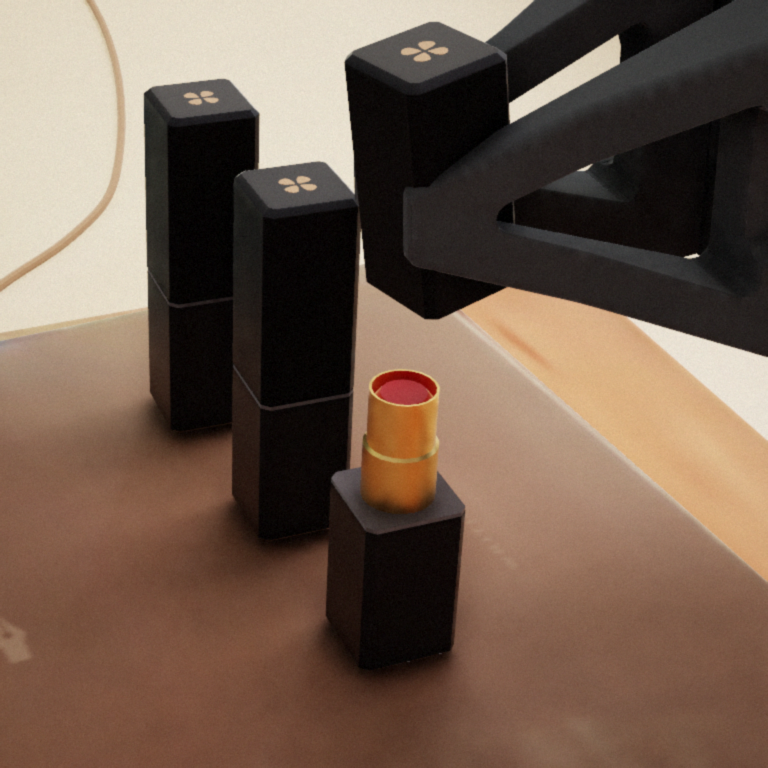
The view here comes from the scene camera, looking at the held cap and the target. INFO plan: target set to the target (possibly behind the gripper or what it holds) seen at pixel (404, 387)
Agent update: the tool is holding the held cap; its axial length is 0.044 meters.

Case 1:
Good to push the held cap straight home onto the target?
No. Swing the held cap's rear end 7° right and 3° away from the camera, pivoting on its lower end. Shift the held cap 5.5 mm left and 1.2 mm away from the camera. Then push it straight on.
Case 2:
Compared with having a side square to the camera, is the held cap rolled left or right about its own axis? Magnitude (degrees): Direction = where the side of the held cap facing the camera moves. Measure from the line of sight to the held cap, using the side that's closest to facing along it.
Right, 36°
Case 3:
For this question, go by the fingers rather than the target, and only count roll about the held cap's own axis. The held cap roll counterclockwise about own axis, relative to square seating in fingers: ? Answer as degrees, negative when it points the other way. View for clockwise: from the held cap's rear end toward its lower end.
13
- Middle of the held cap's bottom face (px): (441, 278)
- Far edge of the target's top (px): (405, 369)
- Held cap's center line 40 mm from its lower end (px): (426, 72)
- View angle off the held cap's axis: 59°
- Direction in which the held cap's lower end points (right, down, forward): [0.08, 0.83, 0.56]
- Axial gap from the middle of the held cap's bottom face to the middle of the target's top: 23.9 mm
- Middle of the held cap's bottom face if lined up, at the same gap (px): (411, 273)
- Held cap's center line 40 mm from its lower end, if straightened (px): (456, 67)
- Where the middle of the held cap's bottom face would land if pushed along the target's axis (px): (433, 392)
